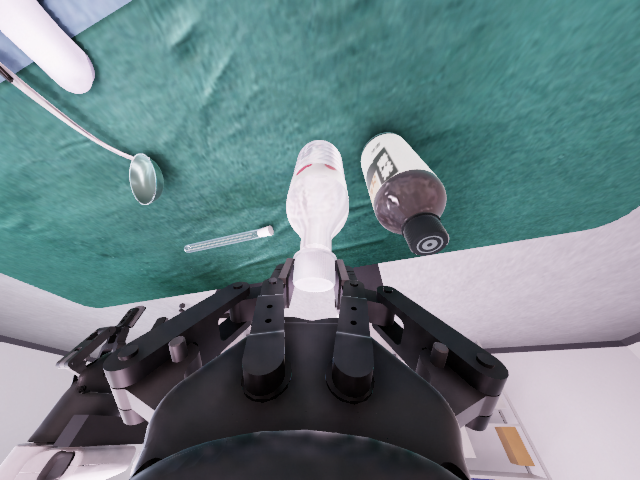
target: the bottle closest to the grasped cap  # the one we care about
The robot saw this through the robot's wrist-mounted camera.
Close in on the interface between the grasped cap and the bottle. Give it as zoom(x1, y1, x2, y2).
zoom(260, 210, 360, 310)
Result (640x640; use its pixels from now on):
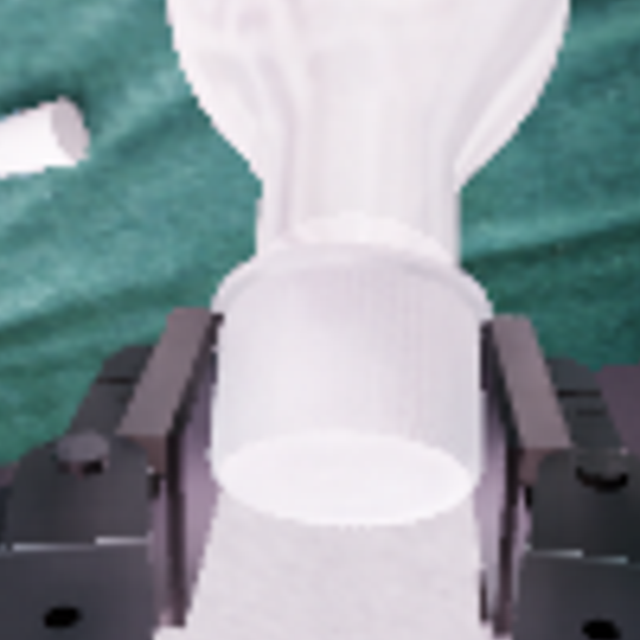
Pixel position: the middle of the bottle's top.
(355, 285)
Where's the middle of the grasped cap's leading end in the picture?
(352, 315)
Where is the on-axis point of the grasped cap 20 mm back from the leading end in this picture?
(345, 466)
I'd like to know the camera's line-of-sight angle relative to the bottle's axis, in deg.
49.4 degrees
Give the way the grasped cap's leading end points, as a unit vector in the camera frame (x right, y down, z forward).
[0.02, -0.82, 0.57]
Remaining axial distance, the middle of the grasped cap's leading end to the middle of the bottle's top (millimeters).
5.3 mm
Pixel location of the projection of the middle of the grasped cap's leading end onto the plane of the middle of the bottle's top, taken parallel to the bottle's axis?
(353, 283)
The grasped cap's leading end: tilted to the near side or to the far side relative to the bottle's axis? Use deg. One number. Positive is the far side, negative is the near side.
-10.2
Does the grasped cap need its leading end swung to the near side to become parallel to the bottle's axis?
no
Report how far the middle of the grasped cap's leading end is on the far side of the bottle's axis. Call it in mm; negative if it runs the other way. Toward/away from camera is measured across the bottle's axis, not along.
-0.4
